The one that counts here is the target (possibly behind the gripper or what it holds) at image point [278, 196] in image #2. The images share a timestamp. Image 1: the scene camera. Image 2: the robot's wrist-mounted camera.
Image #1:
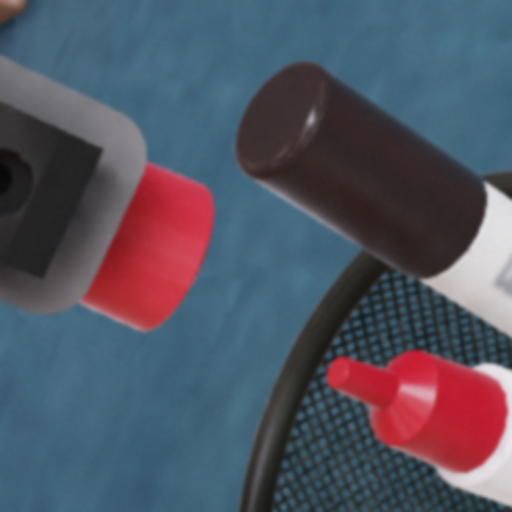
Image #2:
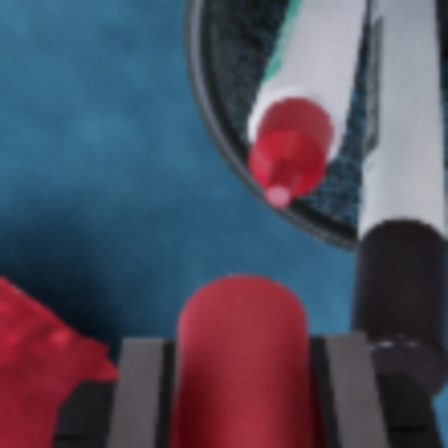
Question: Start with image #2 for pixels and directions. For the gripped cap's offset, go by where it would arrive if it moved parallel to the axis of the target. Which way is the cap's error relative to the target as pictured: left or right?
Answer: Left

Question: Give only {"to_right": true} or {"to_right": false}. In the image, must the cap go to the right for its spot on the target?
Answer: {"to_right": true}

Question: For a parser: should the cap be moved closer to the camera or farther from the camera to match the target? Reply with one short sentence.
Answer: It should be moved closer to the camera.

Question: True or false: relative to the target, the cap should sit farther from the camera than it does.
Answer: False

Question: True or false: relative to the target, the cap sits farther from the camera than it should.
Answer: True

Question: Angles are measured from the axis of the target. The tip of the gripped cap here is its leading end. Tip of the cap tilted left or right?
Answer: Left

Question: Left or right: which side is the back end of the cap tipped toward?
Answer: Right
